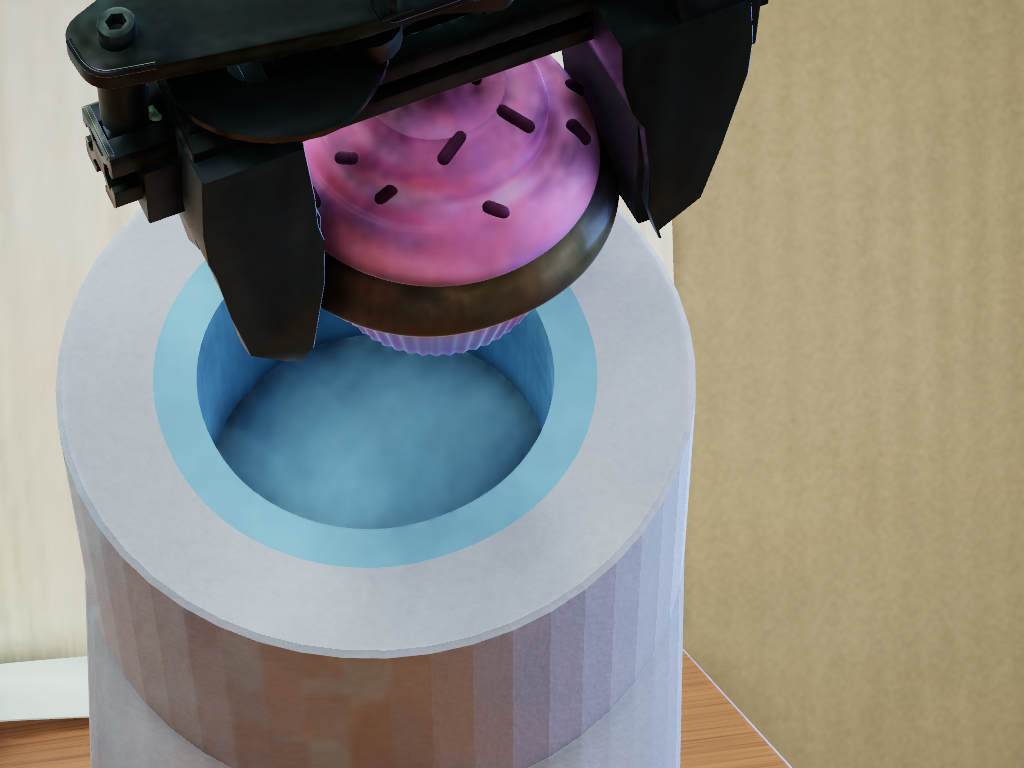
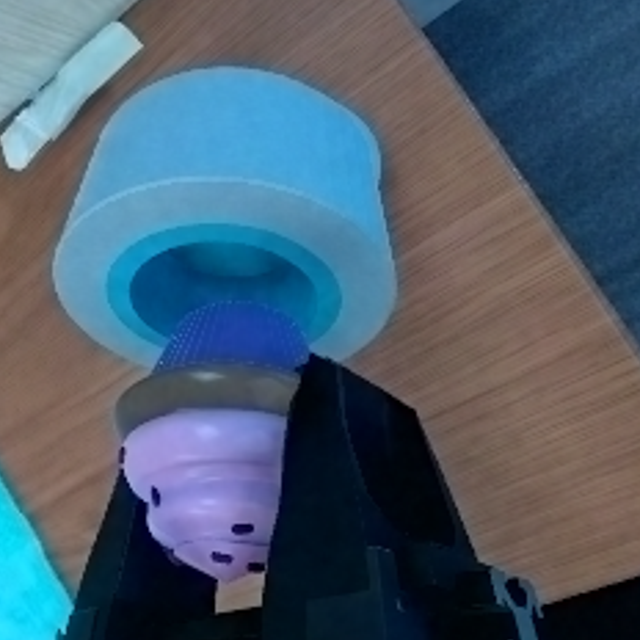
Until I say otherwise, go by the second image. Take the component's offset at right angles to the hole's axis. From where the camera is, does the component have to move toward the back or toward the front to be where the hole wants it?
back
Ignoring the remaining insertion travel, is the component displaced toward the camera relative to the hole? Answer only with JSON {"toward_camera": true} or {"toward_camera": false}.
{"toward_camera": true}
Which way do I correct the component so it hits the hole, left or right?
left
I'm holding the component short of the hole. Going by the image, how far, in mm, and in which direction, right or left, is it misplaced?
4.8 mm, right
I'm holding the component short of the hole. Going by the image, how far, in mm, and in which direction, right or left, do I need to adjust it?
4.8 mm, left
